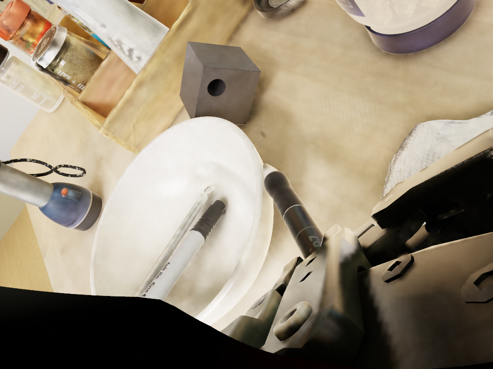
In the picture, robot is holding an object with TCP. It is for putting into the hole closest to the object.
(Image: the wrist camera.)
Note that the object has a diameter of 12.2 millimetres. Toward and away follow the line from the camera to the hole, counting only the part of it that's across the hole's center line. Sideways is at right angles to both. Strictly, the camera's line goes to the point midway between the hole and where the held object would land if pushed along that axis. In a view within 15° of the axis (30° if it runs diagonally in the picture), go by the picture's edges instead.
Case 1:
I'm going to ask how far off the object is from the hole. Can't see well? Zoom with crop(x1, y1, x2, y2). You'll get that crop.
crop(130, 30, 350, 250)
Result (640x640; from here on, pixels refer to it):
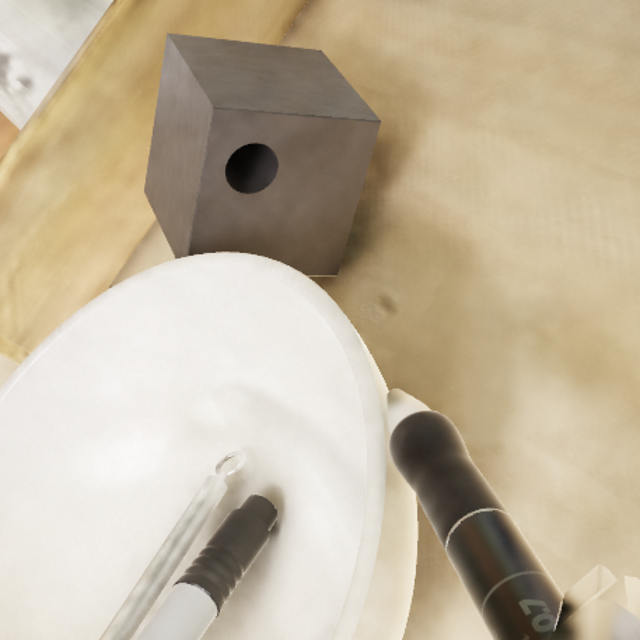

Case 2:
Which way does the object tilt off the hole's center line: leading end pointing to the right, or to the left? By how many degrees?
1° right

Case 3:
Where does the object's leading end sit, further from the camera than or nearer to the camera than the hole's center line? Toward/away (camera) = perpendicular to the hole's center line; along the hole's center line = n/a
Nearer

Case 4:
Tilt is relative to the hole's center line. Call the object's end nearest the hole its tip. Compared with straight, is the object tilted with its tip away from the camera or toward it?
It's tilted with its tip away from the camera.

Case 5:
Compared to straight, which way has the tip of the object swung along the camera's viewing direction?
Away from the camera

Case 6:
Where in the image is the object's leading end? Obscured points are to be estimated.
(394, 394)

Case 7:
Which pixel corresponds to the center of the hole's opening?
(251, 168)

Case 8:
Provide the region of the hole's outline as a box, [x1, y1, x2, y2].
[225, 143, 278, 193]

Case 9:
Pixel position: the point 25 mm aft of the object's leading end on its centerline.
(437, 467)

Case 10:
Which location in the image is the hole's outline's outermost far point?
(264, 188)

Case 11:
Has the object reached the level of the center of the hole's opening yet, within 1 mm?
No

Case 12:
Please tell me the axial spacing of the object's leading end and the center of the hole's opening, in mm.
92.9

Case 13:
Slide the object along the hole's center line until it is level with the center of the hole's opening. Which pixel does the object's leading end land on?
(243, 155)

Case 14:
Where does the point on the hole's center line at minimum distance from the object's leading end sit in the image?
(402, 408)
